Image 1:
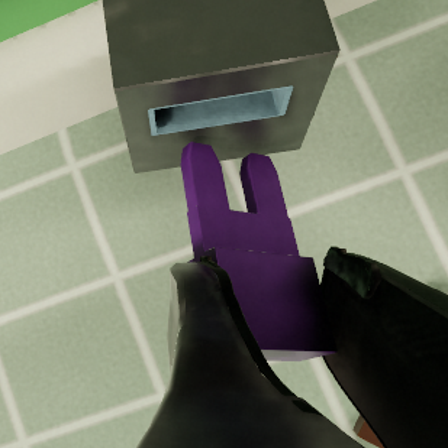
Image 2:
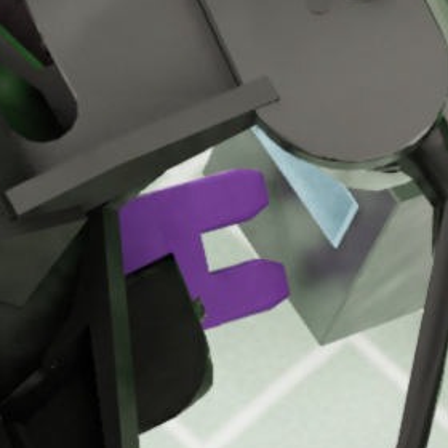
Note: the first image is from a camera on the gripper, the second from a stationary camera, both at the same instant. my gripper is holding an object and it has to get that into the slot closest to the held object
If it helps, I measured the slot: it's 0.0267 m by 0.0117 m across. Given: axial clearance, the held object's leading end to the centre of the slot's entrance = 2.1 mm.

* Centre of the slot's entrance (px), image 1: (218, 112)
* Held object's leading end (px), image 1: (226, 151)
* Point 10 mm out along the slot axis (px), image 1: (226, 154)
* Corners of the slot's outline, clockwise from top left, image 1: (153, 109), (286, 87), (279, 114), (157, 134)
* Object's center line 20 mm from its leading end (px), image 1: (242, 229)
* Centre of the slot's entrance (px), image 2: (303, 165)
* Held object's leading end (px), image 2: (272, 233)
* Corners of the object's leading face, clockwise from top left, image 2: (251, 169), (264, 168), (293, 297), (280, 298)
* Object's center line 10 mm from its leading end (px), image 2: (228, 246)
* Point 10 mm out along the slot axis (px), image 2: (258, 180)
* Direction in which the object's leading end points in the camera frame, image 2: [0.76, -0.23, 0.61]
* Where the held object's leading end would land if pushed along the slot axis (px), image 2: (281, 230)
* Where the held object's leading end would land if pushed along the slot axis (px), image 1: (225, 143)
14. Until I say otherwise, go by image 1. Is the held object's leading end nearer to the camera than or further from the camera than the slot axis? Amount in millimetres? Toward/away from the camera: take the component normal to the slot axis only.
16.7 mm further
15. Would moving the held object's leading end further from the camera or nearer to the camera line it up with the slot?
Nearer
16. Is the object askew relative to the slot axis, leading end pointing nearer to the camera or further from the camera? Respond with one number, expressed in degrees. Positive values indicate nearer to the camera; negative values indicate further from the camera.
-4
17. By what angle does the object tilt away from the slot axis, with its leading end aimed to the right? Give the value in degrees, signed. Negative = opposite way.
0
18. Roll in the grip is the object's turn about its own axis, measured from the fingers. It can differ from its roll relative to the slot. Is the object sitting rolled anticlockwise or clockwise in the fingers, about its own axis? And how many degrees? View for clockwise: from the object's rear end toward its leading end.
21° clockwise
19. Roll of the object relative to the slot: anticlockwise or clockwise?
Clockwise
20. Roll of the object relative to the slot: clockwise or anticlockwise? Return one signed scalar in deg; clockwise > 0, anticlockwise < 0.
35
